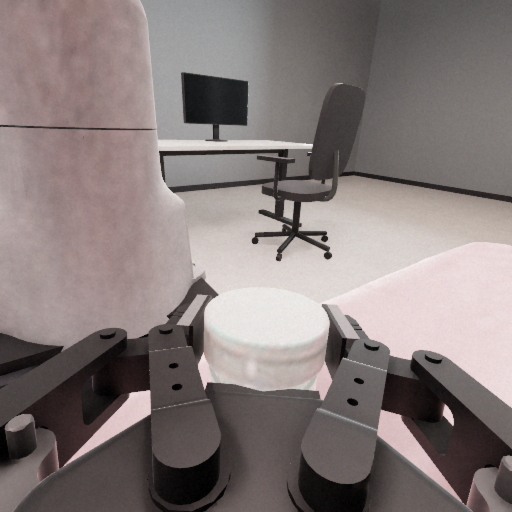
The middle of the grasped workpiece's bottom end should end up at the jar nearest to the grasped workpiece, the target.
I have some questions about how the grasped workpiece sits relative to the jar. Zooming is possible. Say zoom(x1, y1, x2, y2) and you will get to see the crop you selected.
zoom(120, 270, 340, 490)
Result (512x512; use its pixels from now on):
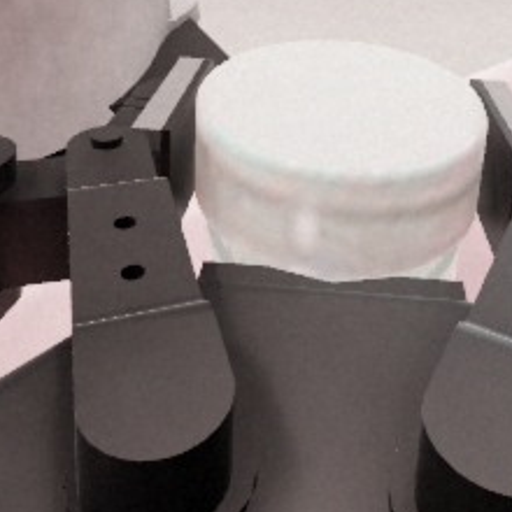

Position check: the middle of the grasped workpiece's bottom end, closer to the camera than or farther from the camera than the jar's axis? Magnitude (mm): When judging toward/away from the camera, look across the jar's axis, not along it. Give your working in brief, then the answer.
Lower end at (335, 182), jar at (333, 207)
Gap along the axis ≈ 5.5 mm
Pushed straight on, it lands at (333, 204)
Its miss has a component of 2.6 px farther from the camera
Scale that way ≈ 3.46 px/mm
Offset = 2.6 / 3.46 = 0.8 mm
=> farther, 0.8 mm

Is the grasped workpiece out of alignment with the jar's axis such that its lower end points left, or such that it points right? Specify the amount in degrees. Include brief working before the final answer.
Lower end at (335, 182)
20 mm back along its center line: (341, 92)
If it were straight, that would be at (340, 98)
The difference has a component of 1.4 px right
At about 5.24 px/mm, that's 1.4 / 5.24 = 0.3 mm
Its upper end leans asin(0.3 / 20) = 1° that way, so its lower end points left
=> left, 1°

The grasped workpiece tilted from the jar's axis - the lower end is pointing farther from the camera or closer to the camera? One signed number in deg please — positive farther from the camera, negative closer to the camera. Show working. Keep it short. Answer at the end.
If it were straight, the grasped workpiece would be seen about 50° from end-on
It's seen about 57° from end-on
Its upper end leans 57 - 50 = 7° farther from the camera, so its lower end points closer to the camera
=> -7
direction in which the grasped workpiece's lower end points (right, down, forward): [-0.06, 0.96, 0.28]
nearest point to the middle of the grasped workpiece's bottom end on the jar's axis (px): (335, 185)
